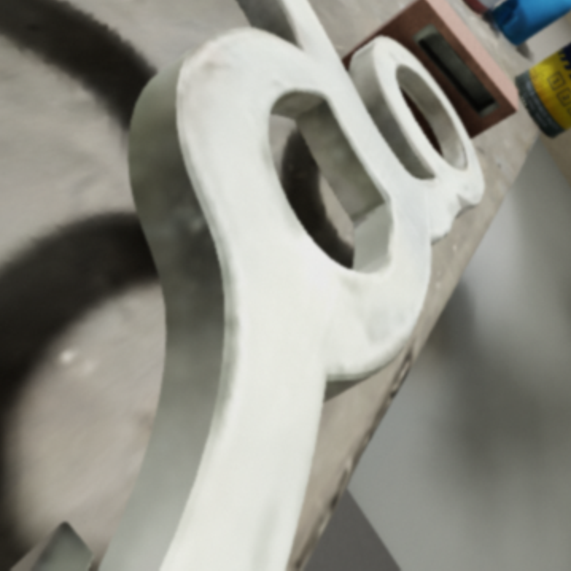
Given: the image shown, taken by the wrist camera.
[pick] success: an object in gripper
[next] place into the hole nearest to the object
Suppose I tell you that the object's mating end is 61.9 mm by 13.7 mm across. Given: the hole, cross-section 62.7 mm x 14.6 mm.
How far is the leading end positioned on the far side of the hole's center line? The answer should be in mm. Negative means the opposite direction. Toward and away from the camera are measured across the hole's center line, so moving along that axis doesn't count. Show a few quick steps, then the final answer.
Leading end at (438,103), hole at (457,73)
Gap along the axis ≈ 9.0 mm
Pushed straight in, it lands at (441,96)
Its miss has a component of 27.7 px away from the camera
Scale that way ≈ 1.35 px/mm
Offset = 27.7 / 1.35 = 20.5 mm
=> 20.5
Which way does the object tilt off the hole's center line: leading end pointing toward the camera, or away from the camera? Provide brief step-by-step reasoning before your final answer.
Leading end at (438,103)
50 mm back along its center line: (416,119)
If it were straight, that would be at (421,152)
The difference has a component of 26.1 px toward the camera
At about 1.58 px/mm, that's 26.1 / 1.58 = 16.5 mm
Its back end leans asin(16.5 / 50) = 19° that way, so its leading end points away from the camera
=> away
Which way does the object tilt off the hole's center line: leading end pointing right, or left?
right
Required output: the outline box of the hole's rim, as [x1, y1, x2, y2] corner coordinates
[417, 29, 495, 113]
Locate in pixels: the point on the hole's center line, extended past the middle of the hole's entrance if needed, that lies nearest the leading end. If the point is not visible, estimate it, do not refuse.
(455,79)
